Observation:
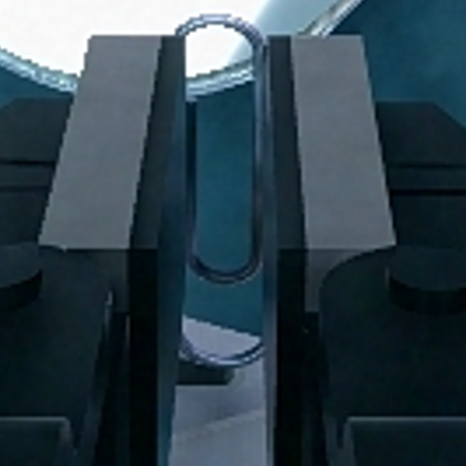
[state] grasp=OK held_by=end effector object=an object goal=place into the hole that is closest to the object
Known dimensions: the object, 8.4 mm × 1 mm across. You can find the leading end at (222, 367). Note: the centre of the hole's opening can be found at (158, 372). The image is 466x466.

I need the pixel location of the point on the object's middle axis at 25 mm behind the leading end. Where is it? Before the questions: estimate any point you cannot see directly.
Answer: (223, 59)
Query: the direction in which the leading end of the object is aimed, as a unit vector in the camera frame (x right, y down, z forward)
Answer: [-0.02, 0.94, 0.34]
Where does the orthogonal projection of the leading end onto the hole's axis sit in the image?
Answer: (158, 356)
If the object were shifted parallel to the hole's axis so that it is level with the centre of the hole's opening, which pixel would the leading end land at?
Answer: (222, 383)
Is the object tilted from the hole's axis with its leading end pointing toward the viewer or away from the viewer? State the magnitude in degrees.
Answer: 0°
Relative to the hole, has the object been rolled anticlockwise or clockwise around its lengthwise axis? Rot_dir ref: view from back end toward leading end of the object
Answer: Clockwise
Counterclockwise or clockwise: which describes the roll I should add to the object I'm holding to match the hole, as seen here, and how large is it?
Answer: Counterclockwise, 7°.
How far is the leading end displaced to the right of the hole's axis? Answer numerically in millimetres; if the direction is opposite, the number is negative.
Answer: 4.9
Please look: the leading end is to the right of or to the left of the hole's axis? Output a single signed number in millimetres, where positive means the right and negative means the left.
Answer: 4.9
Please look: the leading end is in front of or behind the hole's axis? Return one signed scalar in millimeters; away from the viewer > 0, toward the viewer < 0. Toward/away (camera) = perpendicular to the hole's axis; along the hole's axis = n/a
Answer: -1.8
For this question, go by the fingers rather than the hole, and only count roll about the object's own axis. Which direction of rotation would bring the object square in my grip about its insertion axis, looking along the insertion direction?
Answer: Counterclockwise
